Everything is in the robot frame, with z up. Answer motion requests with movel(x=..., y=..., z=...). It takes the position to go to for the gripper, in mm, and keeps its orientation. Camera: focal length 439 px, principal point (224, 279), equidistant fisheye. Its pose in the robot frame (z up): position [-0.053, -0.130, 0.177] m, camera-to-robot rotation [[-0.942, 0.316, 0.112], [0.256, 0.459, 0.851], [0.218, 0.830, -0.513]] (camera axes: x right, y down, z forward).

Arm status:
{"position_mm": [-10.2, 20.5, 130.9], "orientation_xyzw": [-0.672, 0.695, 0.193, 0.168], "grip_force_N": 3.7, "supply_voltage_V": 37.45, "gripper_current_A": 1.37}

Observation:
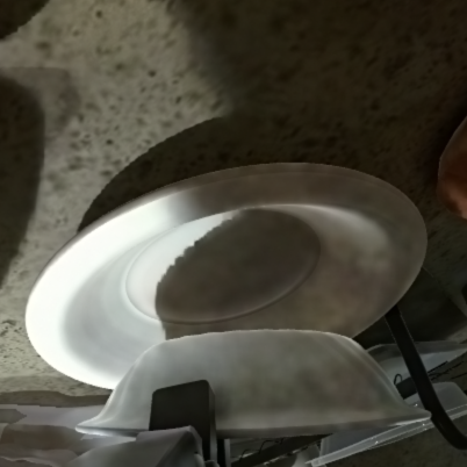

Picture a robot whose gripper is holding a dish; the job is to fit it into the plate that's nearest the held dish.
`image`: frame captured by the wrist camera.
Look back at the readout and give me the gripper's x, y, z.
[-10.2, 20.5, 130.9]
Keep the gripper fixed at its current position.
movel(x=-10.2, y=20.5, z=130.9)
